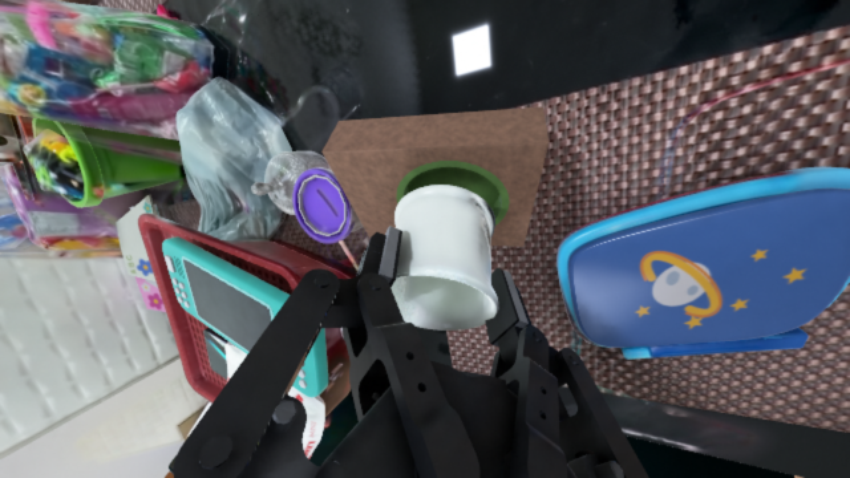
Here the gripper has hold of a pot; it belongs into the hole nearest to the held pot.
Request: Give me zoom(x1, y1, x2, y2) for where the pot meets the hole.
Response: zoom(360, 100, 610, 350)
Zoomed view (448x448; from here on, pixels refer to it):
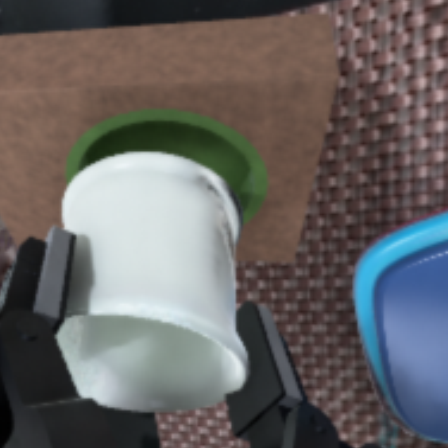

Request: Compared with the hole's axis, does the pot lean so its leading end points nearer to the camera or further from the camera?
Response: Further

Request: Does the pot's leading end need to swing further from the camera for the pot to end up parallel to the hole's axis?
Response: No
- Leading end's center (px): (151, 216)
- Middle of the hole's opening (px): (163, 188)
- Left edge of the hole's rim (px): (77, 178)
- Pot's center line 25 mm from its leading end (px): (143, 271)
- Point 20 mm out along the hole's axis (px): (158, 229)
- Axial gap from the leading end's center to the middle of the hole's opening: 15.1 mm
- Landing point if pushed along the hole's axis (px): (155, 186)
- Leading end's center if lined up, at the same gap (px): (160, 218)
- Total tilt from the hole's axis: 4°
